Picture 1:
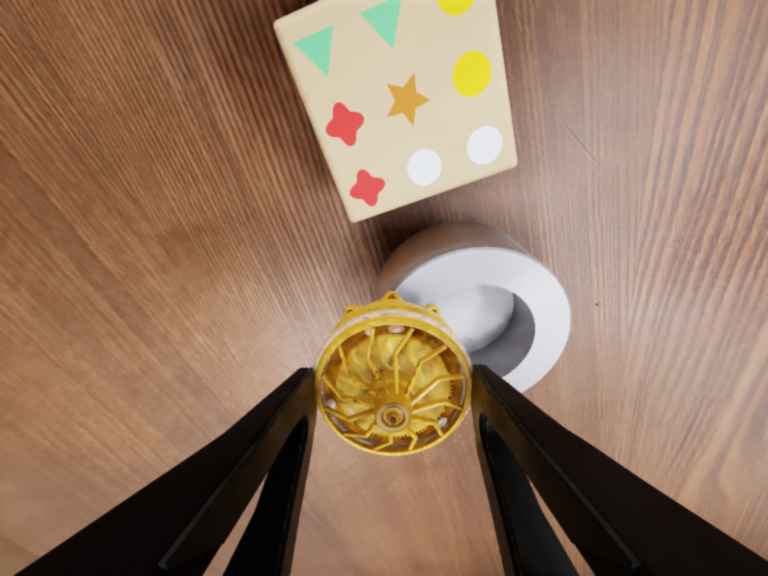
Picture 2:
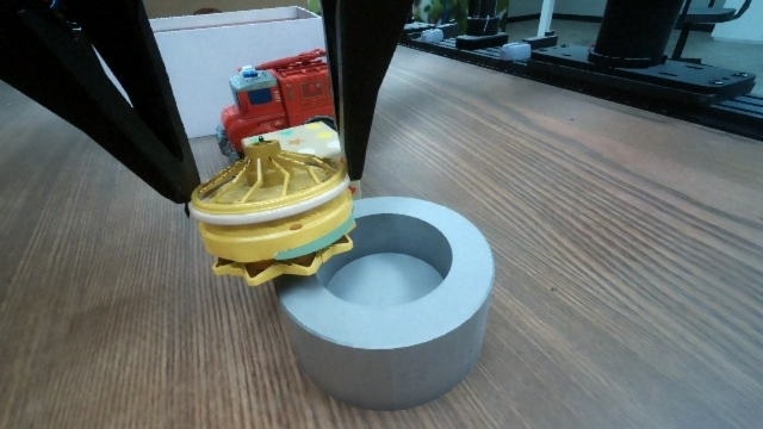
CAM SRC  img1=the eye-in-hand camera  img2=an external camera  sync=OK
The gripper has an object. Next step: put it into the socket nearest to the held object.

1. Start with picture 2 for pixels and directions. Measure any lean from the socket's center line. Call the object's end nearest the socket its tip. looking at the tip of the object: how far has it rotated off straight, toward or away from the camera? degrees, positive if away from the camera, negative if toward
-11°

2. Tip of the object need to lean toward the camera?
No

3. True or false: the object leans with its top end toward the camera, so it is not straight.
False

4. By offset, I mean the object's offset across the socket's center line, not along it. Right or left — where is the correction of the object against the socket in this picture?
Right
